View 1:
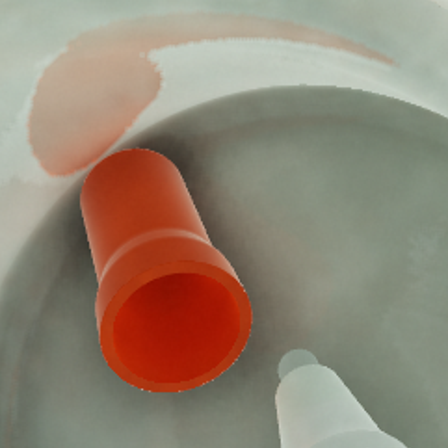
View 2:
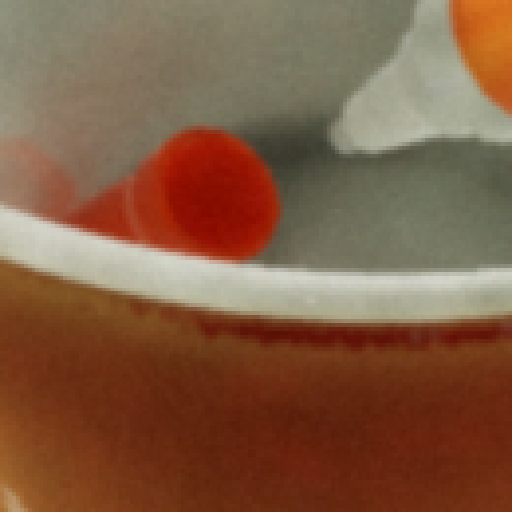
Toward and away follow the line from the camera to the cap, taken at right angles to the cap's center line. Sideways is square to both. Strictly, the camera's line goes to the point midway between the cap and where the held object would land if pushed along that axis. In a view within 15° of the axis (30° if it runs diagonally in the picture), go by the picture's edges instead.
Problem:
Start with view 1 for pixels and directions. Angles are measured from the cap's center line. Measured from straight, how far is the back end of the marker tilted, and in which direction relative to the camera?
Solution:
3°, toward the camera

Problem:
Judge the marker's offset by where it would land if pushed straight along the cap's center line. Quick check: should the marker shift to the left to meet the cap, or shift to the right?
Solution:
It should shift to the left.

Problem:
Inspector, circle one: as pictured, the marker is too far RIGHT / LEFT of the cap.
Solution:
Right
